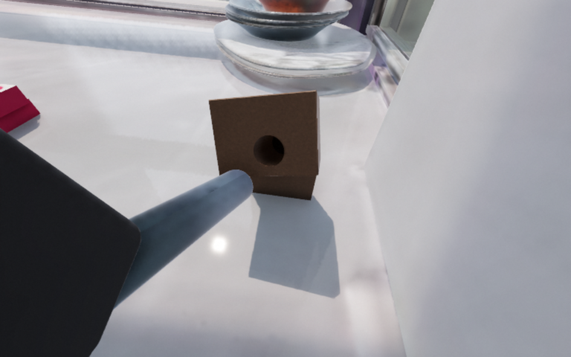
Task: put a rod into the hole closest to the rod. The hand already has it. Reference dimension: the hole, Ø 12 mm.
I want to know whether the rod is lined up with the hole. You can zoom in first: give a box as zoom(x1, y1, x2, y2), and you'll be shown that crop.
zoom(150, 100, 330, 280)
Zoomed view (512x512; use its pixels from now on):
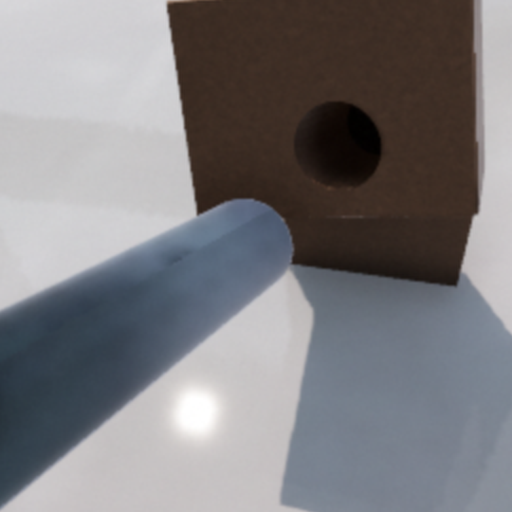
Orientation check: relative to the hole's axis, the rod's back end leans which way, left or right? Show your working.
Leading end at (253, 241)
30 mm back along its center line: (34, 380)
If it were straight, that would be at (76, 378)
The difference has a component of 46.2 px left
At about 13.88 px/mm, that's 46.2 / 13.88 = 3.3 mm
Its back end leans asin(3.3 / 30) = 6° that way, so its leading end points right
So: Left
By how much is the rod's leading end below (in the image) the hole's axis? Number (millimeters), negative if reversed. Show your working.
Leading end at (253, 241), hole at (337, 147)
Gap along the axis ≈ 18.6 mm
Pushed straight in, it lands at (304, 201)
Its miss has a component of 56.1 px toward the bottom of the picture
Scale that way ≈ 7.23 px/mm
Offset = 56.1 / 7.23 = 7.8 mm
So: +7.8
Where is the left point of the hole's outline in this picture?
(293, 145)
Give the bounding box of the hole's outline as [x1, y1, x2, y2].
[293, 101, 381, 191]
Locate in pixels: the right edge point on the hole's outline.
(381, 148)
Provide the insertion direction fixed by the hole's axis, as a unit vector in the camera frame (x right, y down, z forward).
[0.18, -0.27, 0.95]
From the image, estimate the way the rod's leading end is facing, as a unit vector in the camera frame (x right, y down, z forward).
[0.28, -0.28, 0.92]
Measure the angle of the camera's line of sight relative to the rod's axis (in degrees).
34°
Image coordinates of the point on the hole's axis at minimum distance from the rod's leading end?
(293, 173)
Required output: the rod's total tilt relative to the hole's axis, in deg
6°
